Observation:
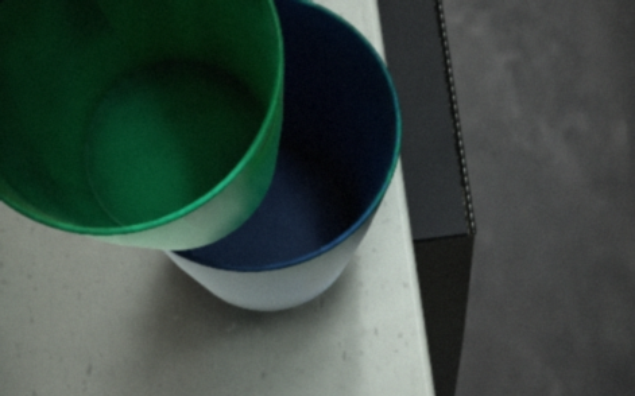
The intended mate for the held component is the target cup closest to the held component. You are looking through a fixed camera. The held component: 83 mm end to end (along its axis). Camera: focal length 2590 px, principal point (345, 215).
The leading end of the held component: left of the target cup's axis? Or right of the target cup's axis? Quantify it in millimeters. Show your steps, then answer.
Lower end at (178, 153), target cup at (251, 128)
Gap along the axis ≈ 12.1 mm
Pushed straight in, it lands at (182, 169)
Its miss has a component of 76.2 px left
Scale that way ≈ 3.83 px/mm
Offset = 76.2 / 3.83 = 19.9 mm
=> left, 19.9 mm
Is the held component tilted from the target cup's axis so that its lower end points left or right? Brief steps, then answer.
Lower end at (178, 153)
50 mm back along its center line: (139, 102)
If it were straight, that would be at (160, 81)
The difference has a component of 24.5 px left
At about 4.21 px/mm, that's 24.5 / 4.21 = 5.8 mm
Its top leans asin(5.8 / 50) = 7° that way, so its lower end points right
=> right
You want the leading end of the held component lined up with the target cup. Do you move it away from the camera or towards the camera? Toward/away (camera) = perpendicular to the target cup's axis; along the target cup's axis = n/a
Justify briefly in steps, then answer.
Lower end at (178, 153), target cup at (251, 128)
Gap along the axis ≈ 12.1 mm
Pushed straight in, it lands at (182, 169)
Its miss has a component of 26.1 px towards the camera
Scale that way ≈ 3.58 px/mm
Offset = 26.1 / 3.58 = 7.3 mm
=> away
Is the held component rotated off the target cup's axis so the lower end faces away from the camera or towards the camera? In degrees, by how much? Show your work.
Lower end at (178, 153)
50 mm back along its center line: (139, 102)
If it were straight, that would be at (160, 81)
The difference has a component of 15.5 px towards the camera
At about 3.9 px/mm, that's 15.5 / 3.9 = 4.0 mm
Its top leans asin(4.0 / 50) = 5° that way, so its lower end points away from the camera
=> away, 5°
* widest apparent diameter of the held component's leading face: 201 px
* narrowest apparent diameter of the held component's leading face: 190 px
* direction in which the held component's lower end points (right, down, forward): [0.12, 0.22, 0.97]
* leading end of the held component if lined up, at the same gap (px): (248, 111)
